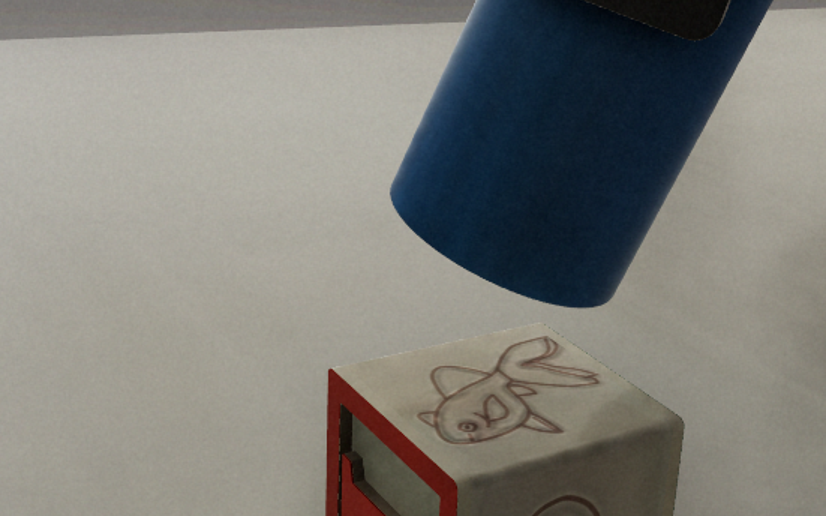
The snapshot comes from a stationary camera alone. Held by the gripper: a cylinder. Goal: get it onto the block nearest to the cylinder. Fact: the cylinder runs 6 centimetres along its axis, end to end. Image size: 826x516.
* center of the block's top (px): [502, 391]
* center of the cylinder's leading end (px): [502, 241]
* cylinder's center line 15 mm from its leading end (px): [558, 130]
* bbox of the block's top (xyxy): [325, 319, 687, 483]
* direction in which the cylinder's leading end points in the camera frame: [-0.43, 0.84, 0.34]
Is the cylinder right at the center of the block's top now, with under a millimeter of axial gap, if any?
no
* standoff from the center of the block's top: 14.6 mm
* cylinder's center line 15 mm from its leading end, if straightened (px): [510, 118]
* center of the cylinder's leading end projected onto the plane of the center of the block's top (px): [494, 353]
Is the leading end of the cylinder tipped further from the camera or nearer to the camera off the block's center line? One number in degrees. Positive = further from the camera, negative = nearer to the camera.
-1
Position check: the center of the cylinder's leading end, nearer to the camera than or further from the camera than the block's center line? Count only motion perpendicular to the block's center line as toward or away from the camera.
further
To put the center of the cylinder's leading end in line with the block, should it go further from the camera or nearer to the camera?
nearer
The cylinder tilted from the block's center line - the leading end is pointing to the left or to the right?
left
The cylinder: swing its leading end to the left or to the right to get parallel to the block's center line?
right
